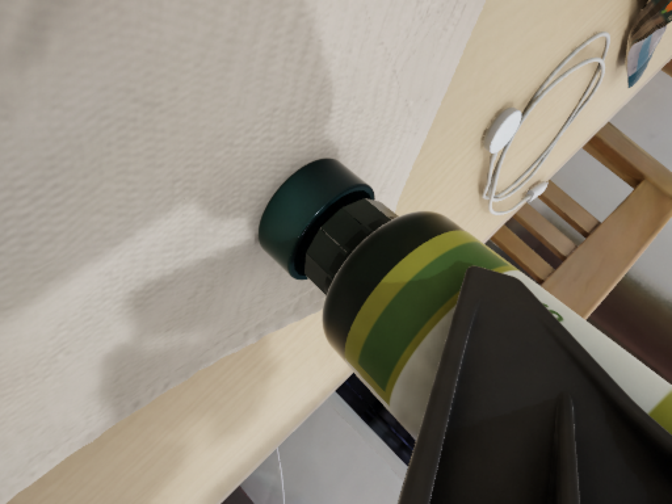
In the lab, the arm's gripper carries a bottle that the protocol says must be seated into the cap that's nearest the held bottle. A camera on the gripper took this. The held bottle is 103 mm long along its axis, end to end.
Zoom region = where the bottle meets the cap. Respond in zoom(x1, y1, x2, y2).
zoom(280, 130, 560, 410)
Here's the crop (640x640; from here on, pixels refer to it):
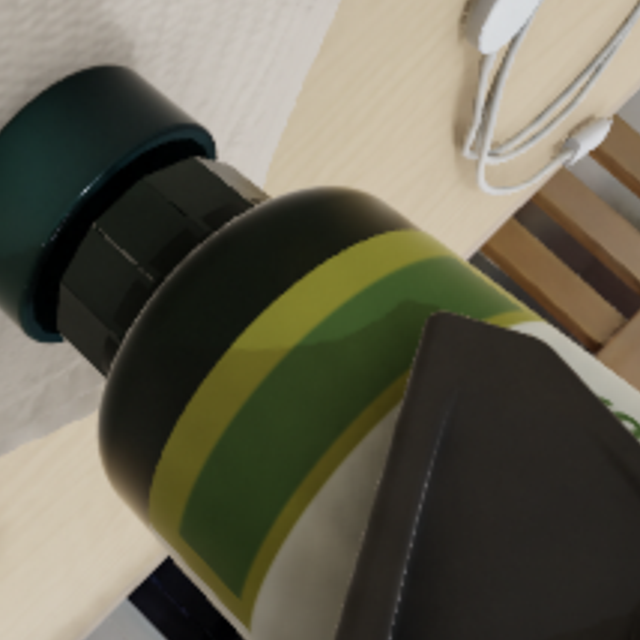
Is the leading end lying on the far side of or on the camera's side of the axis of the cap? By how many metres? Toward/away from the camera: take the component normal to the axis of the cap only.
Camera's side, 0.005 m
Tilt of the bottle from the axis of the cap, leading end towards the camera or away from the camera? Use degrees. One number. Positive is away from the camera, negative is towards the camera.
10
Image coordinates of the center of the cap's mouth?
(123, 239)
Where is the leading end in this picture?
(153, 260)
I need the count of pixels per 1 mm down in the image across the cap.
7.0
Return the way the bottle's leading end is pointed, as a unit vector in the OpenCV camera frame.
[-0.62, -0.57, 0.54]
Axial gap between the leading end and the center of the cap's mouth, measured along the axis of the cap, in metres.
0.008 m
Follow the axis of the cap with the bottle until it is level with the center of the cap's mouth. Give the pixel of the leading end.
(115, 227)
